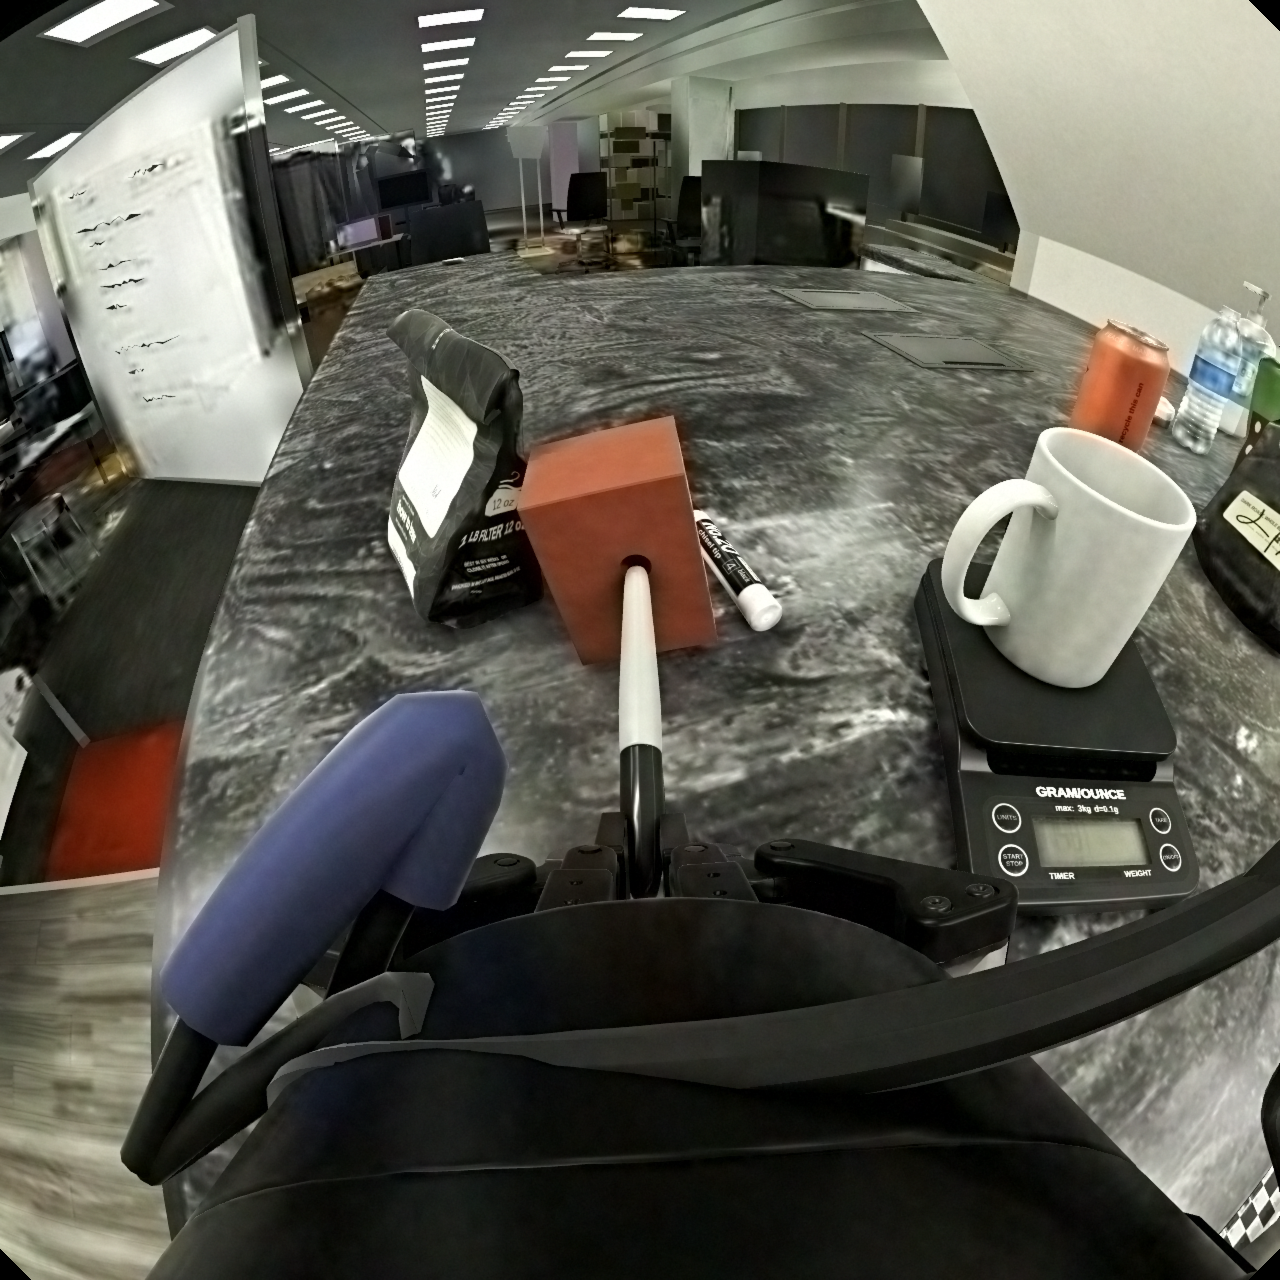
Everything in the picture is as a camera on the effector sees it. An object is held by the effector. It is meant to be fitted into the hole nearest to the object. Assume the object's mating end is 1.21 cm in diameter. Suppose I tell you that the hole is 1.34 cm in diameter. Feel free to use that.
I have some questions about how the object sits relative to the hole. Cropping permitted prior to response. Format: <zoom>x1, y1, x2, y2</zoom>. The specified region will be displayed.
<zoom>590, 540, 700, 650</zoom>
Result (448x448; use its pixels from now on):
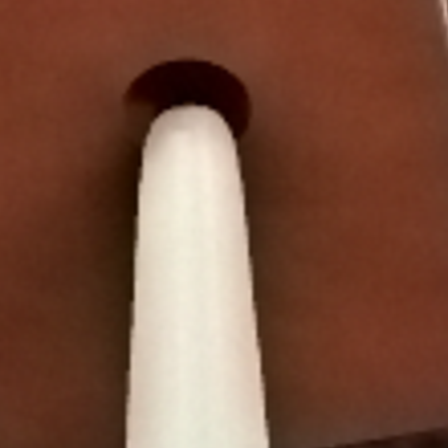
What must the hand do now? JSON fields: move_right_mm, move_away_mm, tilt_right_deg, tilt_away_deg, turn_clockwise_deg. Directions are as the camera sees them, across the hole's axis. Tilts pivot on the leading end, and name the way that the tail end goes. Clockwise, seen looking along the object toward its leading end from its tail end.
{"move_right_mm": -0.2, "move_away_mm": -0.3, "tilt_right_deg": 1, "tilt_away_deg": -4, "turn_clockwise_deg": 0}
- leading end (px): [189, 124]
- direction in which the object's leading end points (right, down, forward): [-0.02, -0.75, 0.66]
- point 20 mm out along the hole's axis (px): [191, 239]
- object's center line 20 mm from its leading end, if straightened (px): [194, 253]
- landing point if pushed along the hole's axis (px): [188, 113]
